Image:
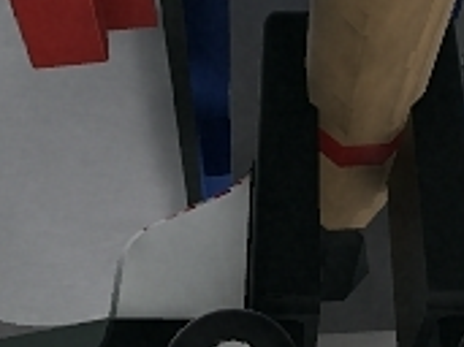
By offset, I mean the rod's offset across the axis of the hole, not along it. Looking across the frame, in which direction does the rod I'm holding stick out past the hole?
To the right.
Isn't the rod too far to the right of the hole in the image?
Yes
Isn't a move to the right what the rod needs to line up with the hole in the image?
No
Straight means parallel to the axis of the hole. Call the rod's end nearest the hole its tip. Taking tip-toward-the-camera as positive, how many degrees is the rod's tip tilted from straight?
-9.1 degrees
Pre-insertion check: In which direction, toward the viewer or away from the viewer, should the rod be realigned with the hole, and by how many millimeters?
Toward the viewer, 4 mm
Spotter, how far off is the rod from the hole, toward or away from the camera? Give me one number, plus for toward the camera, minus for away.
-4 mm
